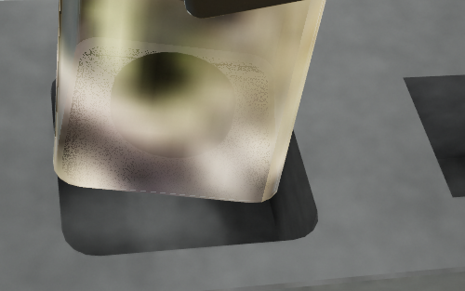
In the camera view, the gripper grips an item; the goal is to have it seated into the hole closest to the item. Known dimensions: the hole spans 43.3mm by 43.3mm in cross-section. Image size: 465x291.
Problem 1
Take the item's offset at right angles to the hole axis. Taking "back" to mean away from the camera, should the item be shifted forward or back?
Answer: forward

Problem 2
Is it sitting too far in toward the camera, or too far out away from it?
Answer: Too far out away from it

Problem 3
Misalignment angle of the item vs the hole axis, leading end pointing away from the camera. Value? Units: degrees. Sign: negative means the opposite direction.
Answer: -2

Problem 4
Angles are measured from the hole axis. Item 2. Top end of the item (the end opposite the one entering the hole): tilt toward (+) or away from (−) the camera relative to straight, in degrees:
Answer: -2°

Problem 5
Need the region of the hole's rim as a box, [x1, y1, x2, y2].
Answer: [48, 60, 325, 258]

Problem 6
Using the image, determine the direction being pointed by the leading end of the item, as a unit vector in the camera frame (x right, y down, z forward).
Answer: [-0.16, 0.73, 0.67]

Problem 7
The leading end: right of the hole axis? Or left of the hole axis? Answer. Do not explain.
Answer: left

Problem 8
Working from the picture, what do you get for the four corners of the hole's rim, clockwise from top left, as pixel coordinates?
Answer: (48, 69), (272, 60), (325, 237), (64, 258)

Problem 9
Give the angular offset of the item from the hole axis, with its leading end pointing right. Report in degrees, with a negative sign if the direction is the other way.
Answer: -1

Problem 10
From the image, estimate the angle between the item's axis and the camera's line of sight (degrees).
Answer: 46

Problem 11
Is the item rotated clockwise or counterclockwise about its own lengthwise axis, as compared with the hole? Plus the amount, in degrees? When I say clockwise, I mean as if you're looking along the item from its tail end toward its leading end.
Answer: 11° clockwise

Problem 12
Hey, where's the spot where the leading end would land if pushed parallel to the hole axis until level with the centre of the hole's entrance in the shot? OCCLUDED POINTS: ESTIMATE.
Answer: (170, 127)

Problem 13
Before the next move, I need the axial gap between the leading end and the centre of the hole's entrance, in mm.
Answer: 2

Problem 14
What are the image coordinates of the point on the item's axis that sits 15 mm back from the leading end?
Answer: (179, 55)

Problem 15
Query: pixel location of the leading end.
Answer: (171, 118)

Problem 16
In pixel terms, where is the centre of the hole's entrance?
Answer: (179, 149)

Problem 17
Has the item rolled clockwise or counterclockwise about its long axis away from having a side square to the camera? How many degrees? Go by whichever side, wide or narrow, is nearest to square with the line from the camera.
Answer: 3° counterclockwise
